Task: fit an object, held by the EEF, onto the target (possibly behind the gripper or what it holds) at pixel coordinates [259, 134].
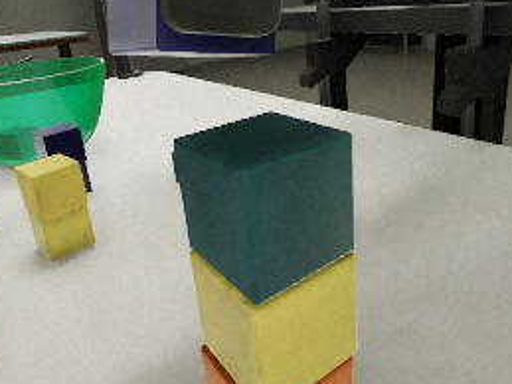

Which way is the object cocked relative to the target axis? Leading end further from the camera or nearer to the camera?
nearer
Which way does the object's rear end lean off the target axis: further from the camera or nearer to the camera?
further
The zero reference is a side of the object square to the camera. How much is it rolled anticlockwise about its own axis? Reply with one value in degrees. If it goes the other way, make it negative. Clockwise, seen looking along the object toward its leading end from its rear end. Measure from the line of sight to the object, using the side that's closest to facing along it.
29
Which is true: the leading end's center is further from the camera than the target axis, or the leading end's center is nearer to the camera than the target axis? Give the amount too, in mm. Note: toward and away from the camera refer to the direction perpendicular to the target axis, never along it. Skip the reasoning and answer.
12 mm further
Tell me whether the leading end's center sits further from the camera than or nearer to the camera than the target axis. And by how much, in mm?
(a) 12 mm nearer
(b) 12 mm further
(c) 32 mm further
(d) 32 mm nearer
b
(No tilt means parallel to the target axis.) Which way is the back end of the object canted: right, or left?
It's canted right.
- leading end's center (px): [190, 55]
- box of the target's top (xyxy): [170, 109, 355, 173]
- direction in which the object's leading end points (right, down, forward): [-0.01, 0.99, 0.15]
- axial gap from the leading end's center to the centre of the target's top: 15 mm
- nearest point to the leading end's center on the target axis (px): [251, 56]
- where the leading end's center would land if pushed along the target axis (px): [199, 124]
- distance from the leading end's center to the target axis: 17 mm
